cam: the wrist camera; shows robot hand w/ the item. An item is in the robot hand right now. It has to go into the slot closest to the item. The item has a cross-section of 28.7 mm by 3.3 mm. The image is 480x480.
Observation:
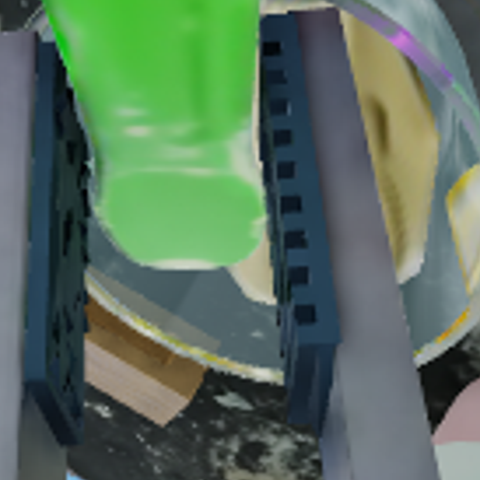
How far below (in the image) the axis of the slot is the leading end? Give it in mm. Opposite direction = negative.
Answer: -1.3
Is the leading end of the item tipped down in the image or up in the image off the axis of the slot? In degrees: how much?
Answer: up, 2°
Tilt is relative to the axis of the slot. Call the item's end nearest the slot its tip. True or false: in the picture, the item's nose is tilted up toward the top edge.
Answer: True
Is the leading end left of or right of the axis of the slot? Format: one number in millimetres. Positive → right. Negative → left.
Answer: +10.8
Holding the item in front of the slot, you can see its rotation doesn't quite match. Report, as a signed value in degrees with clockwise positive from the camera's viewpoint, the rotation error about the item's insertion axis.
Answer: -30 degrees
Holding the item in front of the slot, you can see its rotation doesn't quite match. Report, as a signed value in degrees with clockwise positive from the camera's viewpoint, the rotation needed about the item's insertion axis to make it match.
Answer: +30 degrees
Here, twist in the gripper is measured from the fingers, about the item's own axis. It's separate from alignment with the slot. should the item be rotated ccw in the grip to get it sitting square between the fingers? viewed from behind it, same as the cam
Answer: yes
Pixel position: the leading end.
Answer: (188, 262)
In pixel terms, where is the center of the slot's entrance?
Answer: (119, 320)
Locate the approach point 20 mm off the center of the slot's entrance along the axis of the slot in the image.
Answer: (125, 301)
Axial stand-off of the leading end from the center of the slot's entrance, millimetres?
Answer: Can't tell exactly when looking along the axis: about 39 to 63 mm. A look from the side would settle it.
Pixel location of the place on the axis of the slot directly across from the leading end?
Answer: (135, 266)
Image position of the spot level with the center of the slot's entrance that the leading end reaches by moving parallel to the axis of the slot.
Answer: (161, 316)
